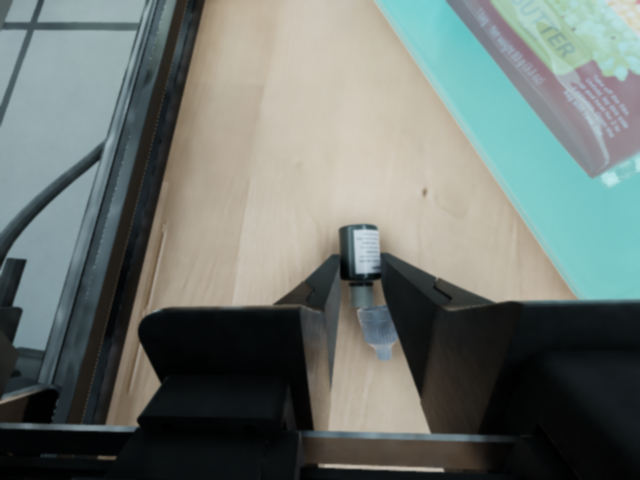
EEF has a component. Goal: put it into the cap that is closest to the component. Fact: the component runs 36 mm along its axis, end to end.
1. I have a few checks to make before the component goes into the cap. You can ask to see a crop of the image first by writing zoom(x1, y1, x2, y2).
zoom(300, 210, 440, 350)
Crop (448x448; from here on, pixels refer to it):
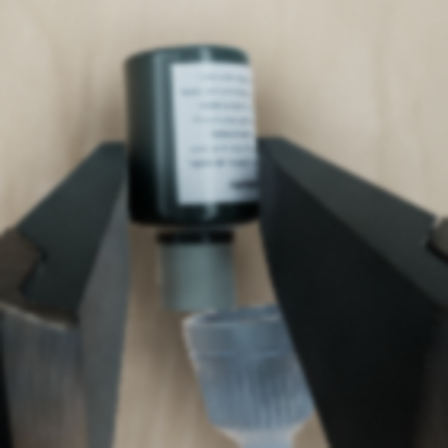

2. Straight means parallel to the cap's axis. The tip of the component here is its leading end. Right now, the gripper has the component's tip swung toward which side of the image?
Left

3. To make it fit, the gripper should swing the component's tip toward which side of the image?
Right

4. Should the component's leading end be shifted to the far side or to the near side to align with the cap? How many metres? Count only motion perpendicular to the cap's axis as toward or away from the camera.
Unclear from this view: probably between 0.009 m to the near side and 0.005 m to the far side. I'd look again from closer, or from another side.

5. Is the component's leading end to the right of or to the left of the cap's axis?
left
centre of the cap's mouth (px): [242, 314]
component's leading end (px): [197, 305]
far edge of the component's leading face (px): [197, 299]
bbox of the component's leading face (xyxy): [159, 299, 236, 311]
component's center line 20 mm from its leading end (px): [190, 164]
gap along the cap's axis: 0.002 m
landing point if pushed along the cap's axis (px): [200, 321]
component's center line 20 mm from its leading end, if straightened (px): [174, 165]
